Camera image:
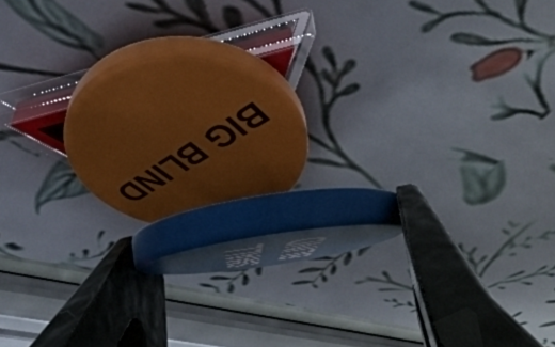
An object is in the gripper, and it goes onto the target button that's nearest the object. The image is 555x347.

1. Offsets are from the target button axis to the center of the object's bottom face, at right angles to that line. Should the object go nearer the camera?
No
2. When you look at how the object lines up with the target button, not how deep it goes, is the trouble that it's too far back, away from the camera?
No
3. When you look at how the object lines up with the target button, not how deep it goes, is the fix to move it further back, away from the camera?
Yes
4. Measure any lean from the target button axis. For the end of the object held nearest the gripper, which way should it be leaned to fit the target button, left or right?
left
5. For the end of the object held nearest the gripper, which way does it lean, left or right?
right
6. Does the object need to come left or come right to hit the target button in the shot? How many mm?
Left, 15.1 mm
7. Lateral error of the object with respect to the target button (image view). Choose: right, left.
Right
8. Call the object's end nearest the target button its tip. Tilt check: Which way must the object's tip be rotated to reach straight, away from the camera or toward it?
The tip must be rotated 28° away from the camera.
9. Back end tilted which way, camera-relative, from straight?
Away from the camera.
